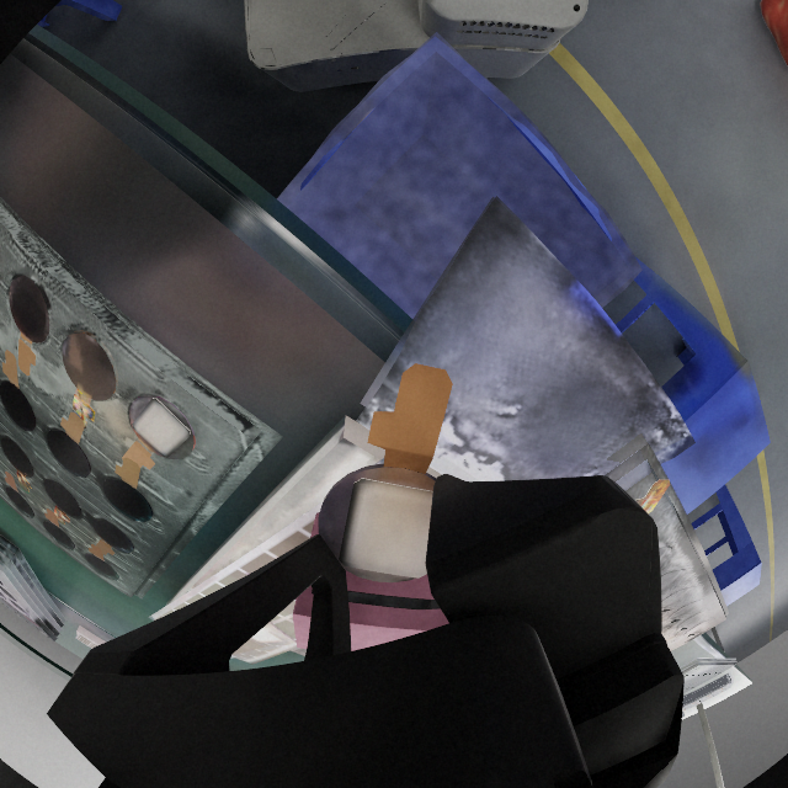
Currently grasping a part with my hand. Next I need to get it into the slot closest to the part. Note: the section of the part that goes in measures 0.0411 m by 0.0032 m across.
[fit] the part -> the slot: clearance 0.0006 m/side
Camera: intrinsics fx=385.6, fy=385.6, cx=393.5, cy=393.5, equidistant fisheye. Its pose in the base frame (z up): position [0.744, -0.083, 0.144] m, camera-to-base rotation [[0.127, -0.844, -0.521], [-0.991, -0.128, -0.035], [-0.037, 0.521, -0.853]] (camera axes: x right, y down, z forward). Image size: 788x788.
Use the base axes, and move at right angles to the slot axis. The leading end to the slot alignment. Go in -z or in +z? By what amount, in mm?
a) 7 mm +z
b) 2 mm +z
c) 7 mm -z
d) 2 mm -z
c
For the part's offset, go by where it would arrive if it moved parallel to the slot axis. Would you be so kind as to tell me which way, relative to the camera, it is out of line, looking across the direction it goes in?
Toward the camera
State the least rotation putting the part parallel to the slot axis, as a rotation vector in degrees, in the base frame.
[0, -15, 1]
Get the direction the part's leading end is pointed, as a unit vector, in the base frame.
[-0.97, 0.04, 0.26]
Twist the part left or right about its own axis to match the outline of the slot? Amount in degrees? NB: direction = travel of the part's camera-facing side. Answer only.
0 degrees
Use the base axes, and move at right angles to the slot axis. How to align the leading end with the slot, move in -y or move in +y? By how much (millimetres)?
2 mm -y
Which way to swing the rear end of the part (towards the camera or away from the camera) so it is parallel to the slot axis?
towards
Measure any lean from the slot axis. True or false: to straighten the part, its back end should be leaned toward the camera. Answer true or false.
true
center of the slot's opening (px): [376, 600]
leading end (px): [378, 579]
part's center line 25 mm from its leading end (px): [391, 518]
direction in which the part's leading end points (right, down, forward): [-0.17, 0.94, 0.28]
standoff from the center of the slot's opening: 27 mm
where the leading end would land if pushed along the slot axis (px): [369, 613]
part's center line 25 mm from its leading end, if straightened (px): [389, 533]
